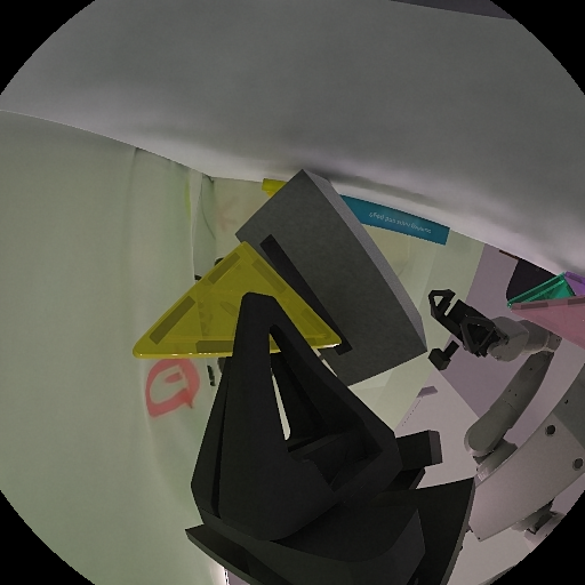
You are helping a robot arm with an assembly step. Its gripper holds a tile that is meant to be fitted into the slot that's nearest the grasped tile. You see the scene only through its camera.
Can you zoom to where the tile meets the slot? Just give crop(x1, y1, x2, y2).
crop(170, 190, 420, 440)
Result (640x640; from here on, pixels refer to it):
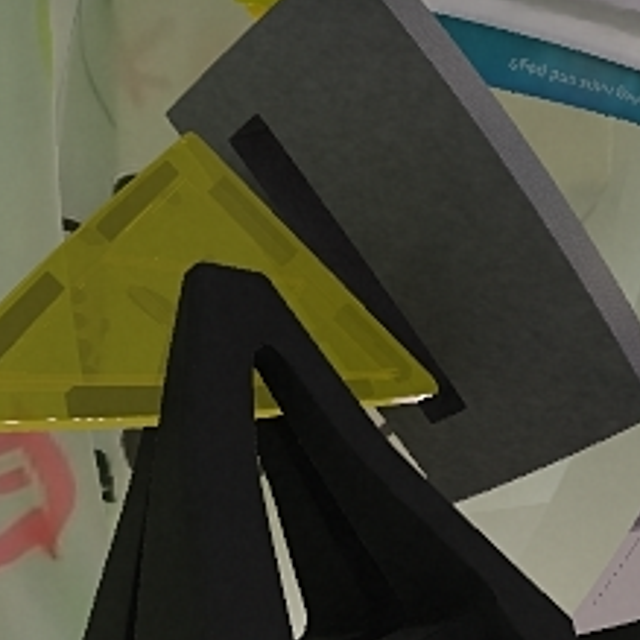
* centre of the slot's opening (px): (348, 273)
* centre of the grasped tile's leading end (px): (315, 271)
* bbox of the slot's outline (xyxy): [227, 112, 468, 425]
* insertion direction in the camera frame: [0.39, -0.30, 0.87]
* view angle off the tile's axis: 38°
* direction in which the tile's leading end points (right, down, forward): [0.28, -0.54, 0.79]
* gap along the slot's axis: 9 mm
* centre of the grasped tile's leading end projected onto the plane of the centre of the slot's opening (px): (332, 257)

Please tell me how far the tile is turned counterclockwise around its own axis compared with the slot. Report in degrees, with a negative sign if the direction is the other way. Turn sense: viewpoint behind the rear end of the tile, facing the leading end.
0

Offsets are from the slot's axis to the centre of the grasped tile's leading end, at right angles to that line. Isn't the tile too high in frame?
Yes

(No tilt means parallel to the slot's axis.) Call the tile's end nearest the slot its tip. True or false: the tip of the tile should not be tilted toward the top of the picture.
True

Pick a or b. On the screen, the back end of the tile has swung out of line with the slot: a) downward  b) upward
a

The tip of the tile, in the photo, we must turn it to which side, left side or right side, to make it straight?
right
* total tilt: 16°
